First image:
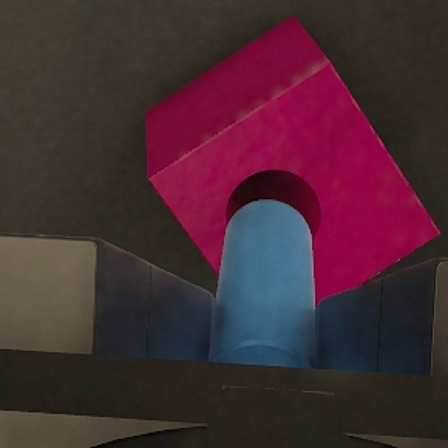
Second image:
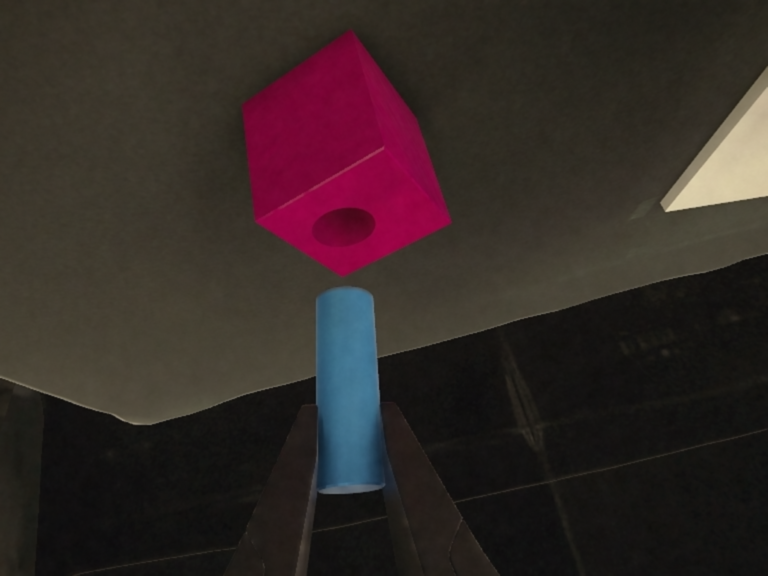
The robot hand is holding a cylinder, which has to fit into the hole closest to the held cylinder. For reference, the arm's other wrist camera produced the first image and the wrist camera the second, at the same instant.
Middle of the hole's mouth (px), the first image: (273, 215)
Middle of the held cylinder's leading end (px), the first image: (268, 238)
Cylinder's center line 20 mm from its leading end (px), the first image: (266, 289)
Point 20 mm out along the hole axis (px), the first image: (286, 253)
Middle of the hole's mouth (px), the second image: (344, 228)
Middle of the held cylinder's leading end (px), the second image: (344, 297)
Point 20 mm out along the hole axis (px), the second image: (355, 281)
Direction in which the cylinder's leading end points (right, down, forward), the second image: [-0.07, -0.88, 0.47]
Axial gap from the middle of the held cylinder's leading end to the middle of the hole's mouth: 28.9 mm
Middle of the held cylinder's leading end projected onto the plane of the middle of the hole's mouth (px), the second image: (328, 216)
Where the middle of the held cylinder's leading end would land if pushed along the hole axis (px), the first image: (251, 184)
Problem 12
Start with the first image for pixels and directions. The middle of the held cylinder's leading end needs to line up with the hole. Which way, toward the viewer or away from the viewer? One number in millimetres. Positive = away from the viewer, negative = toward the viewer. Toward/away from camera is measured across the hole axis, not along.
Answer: 8.2
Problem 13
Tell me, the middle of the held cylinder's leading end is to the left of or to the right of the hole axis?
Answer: Left
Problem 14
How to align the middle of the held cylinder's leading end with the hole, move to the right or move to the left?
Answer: Right
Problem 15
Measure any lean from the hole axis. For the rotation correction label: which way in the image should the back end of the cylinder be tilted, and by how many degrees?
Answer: Right, 8°
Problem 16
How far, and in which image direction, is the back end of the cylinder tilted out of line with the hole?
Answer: 8° to the left
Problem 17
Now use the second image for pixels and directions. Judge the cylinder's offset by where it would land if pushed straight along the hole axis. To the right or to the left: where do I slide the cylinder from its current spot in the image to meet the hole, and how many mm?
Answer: To the right, 4.0 mm
